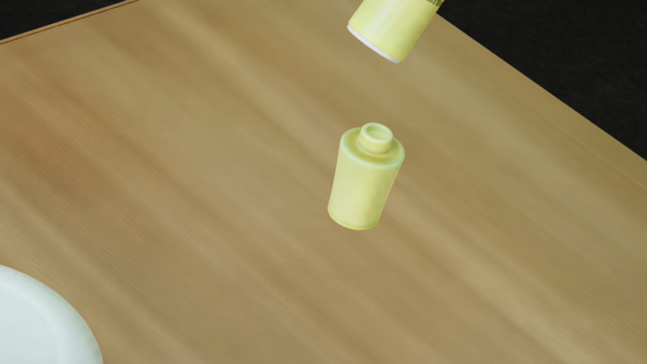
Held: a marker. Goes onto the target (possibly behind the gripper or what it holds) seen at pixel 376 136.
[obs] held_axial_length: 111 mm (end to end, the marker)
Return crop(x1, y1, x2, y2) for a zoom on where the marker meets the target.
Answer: crop(270, 0, 470, 200)
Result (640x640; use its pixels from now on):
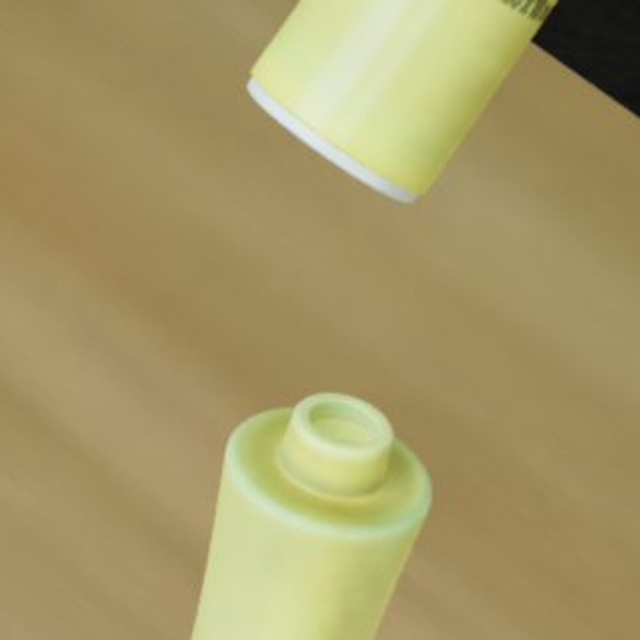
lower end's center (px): [328, 145]
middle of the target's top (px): [339, 438]
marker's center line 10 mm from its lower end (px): [395, 50]
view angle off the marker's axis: 83°
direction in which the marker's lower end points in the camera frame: [-0.57, 0.80, 0.19]
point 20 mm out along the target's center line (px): [395, 252]
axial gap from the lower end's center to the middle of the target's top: 25 mm
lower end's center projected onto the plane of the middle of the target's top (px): [262, 377]
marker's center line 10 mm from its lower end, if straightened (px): [356, 48]

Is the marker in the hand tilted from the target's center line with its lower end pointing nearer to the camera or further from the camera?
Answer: nearer

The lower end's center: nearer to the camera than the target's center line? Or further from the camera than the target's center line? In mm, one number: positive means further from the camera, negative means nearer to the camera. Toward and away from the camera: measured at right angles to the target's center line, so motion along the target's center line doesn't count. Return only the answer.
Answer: 6

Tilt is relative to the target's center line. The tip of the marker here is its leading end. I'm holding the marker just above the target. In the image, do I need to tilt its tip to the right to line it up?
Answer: Yes

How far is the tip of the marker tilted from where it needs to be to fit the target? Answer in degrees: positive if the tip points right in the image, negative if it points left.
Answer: -19°
